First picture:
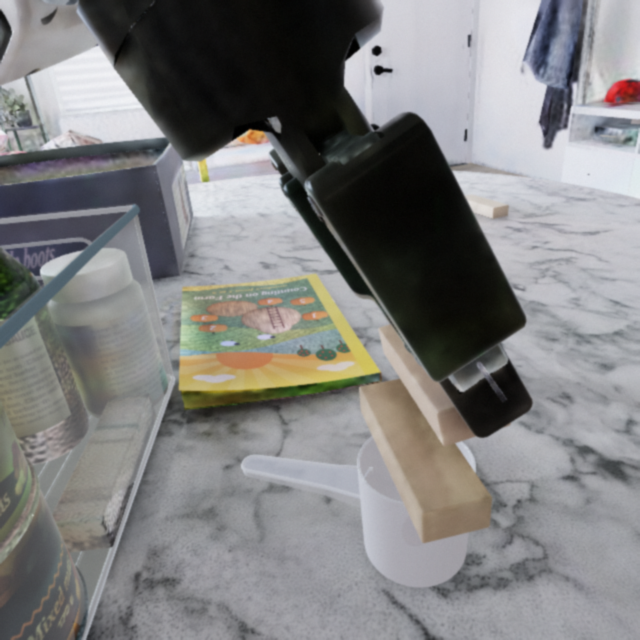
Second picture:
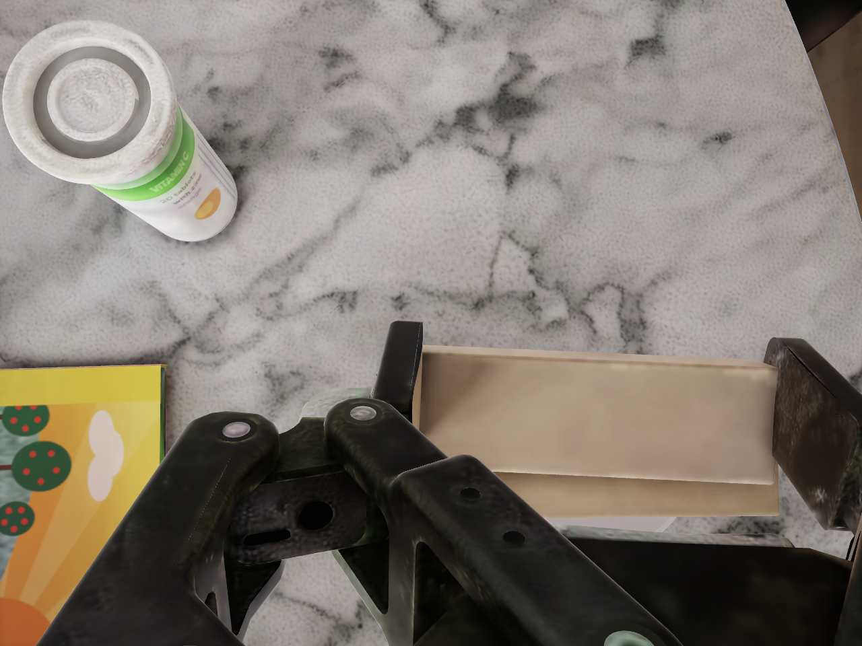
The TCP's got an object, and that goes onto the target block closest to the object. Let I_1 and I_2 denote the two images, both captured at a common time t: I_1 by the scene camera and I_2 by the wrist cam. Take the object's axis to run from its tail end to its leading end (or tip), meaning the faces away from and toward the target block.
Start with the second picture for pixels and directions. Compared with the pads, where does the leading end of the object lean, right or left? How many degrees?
0 degrees
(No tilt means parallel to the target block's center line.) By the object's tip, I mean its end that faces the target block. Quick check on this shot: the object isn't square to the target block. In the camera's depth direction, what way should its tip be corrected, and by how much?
Toward the camera, 3°
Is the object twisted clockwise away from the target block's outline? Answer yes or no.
Yes
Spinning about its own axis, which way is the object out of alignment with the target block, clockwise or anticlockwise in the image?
It's out clockwise.
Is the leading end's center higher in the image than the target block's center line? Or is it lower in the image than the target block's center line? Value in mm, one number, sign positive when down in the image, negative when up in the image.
-11
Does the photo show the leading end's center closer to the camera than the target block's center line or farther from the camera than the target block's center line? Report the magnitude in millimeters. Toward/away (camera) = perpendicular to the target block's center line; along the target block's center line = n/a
closer, 17 mm
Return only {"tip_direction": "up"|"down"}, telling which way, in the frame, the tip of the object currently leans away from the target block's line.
{"tip_direction": "up"}
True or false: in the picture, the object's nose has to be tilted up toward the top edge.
False
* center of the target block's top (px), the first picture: (415, 432)
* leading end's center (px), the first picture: (437, 383)
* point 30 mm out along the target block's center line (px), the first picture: (415, 366)
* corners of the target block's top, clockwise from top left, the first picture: (358, 385), (410, 375), (493, 498), (421, 514)
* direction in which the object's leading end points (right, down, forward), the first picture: [0.26, 0.89, 0.39]
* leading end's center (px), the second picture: (582, 405)
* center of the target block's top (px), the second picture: (627, 466)
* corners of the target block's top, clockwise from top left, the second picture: (468, 412), (779, 414), (782, 518), (468, 519)
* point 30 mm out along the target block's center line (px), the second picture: (677, 483)
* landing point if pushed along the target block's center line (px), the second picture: (570, 404)
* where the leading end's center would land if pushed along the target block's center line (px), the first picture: (436, 405)
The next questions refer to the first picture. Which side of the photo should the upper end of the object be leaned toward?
The right.
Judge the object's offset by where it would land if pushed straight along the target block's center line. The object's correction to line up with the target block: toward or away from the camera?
Toward
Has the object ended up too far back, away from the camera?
Yes
